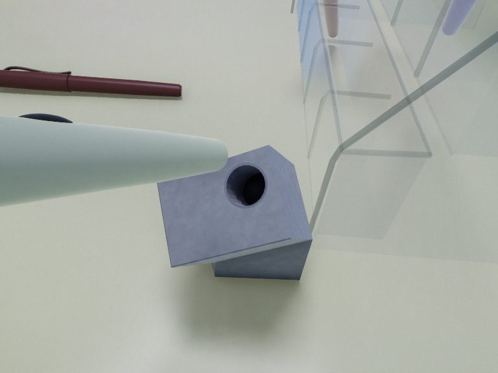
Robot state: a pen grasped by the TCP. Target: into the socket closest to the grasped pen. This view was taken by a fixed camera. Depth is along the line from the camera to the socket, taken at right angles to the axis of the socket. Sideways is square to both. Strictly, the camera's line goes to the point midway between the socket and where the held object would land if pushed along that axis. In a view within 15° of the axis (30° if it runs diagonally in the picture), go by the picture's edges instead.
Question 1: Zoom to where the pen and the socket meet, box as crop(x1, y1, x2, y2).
crop(130, 40, 320, 230)
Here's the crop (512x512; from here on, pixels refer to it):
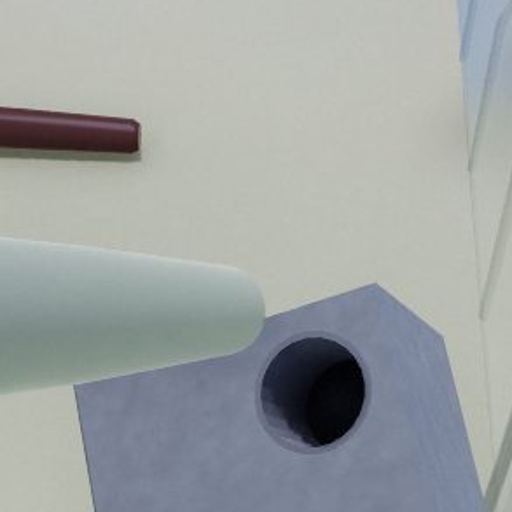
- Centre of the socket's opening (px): (311, 392)
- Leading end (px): (231, 310)
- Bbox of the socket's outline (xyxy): [260, 337, 364, 447]
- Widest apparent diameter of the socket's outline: 112 px
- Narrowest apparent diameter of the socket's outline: 103 px
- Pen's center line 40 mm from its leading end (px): (28, 315)
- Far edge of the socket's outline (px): (265, 371)
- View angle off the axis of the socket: 21.9°
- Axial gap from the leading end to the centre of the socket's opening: 27.5 mm
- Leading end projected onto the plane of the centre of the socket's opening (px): (314, 351)
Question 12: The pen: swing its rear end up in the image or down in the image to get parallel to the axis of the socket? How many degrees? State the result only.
Up, 10.9°
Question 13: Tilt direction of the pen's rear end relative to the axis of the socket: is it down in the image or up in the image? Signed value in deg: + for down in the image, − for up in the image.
10.9
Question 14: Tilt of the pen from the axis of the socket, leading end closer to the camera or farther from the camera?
Farther
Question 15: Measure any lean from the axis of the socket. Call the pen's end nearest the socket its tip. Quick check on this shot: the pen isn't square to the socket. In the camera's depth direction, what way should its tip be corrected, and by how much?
Toward the camera, 6.5°
